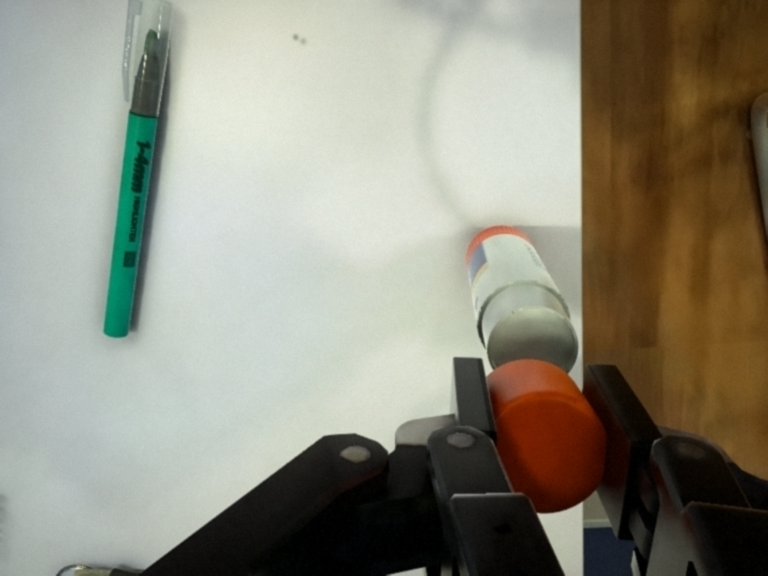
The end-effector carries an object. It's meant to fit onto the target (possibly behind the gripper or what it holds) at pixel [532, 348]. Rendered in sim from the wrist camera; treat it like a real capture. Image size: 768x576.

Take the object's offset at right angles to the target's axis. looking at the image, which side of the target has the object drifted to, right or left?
left

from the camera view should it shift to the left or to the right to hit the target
to the right

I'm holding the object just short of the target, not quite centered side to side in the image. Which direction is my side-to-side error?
Leftward.

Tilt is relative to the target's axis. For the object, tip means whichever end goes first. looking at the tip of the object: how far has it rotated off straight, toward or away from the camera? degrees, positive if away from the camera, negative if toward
+6°

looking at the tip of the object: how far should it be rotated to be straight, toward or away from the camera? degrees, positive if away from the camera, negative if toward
-6°

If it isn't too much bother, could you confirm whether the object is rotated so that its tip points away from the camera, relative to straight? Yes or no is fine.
Yes

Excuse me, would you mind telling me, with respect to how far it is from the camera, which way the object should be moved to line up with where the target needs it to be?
Nearer the camera

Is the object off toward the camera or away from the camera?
away from the camera

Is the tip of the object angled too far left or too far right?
Too far left

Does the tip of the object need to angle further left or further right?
Further right

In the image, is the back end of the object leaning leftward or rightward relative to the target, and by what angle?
Rightward, 3°
